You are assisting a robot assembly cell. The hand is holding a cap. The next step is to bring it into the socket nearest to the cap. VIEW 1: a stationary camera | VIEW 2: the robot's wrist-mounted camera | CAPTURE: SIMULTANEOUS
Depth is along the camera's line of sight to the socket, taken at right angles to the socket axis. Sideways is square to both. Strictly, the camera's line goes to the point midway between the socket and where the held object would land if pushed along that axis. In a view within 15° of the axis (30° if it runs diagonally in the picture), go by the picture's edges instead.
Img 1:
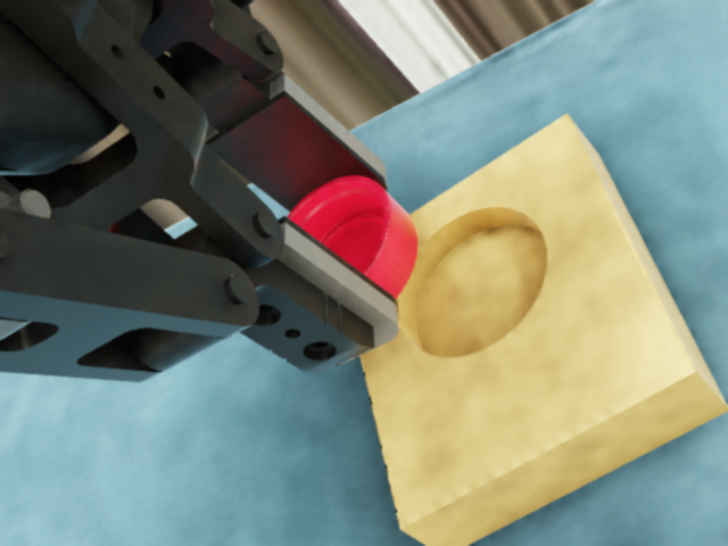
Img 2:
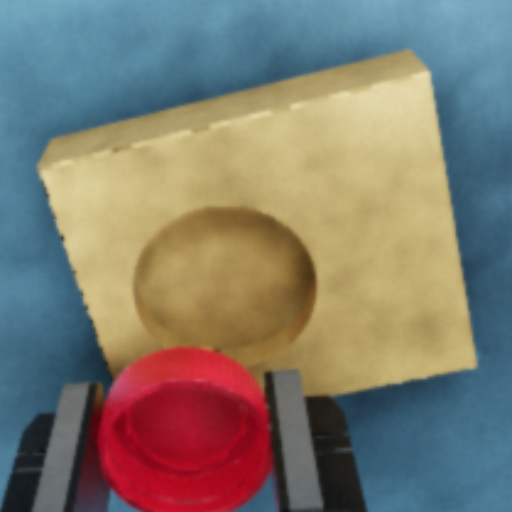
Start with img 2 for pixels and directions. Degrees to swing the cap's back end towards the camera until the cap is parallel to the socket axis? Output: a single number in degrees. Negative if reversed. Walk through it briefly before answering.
If it were straight, the cap would be seen about 37° from end-on
It's seen about 37° from end-on
Its back end leans 37 - 37 = 0°
Answer: 0
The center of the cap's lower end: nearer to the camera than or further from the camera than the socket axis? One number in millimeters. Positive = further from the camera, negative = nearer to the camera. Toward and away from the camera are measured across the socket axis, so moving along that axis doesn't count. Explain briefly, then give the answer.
Img 2: leading end at (186, 412), socket at (224, 290)
Img 1: leading end at (359, 268), socket at (469, 280)
Let g be the gap along the axis, d the offset away from img 2's camera, and s the offset to the right in img 2
s ≈ -7.2 mm
In img 2 it looks 23.6 mm out along the axis: 0.48 g + 0.88 d + 0.04 s = 23.6
In img 1 it looks 19.0 mm out along the axis: 0.7 g + 0.41 d - 0.58 s = 19.0
Solving: g = 7.8 mm, d = 22.9 mm
Answer: 22.9
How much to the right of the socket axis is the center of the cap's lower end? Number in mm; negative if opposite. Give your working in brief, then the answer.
Leading end at (186, 412), socket at (224, 290)
Gap along the axis ≈ 7.4 mm
Pushed straight in, it lands at (187, 390)
Its miss has a component of 36.2 px to the left
Scale that way ≈ 5.02 px/mm
Offset = 36.2 / 5.02 = 7.2 mm
Answer: -7.2
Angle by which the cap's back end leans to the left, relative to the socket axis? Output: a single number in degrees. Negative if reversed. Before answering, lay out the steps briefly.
Leading end at (186, 412)
10 mm back along its center line: (185, 446)
If it were straight, that would be at (184, 445)
The difference has a component of 1.0 px to the right
At about 5.36 px/mm, that's 1.0 / 5.36 = 0.2 mm
Its back end leans asin(0.2 / 10) = 1° that way, so its leading end points to the left
Answer: -1
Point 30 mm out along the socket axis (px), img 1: (389, 203)
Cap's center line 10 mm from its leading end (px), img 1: (331, 246)
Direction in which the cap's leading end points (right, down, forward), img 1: [0.58, 0.47, 0.66]
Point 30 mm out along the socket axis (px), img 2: (227, 380)
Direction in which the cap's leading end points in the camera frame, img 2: [0.01, -0.40, 0.91]
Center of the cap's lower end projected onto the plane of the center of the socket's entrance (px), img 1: (378, 285)
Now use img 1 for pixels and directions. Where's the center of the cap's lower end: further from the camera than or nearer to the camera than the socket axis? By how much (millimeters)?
19.9 mm further
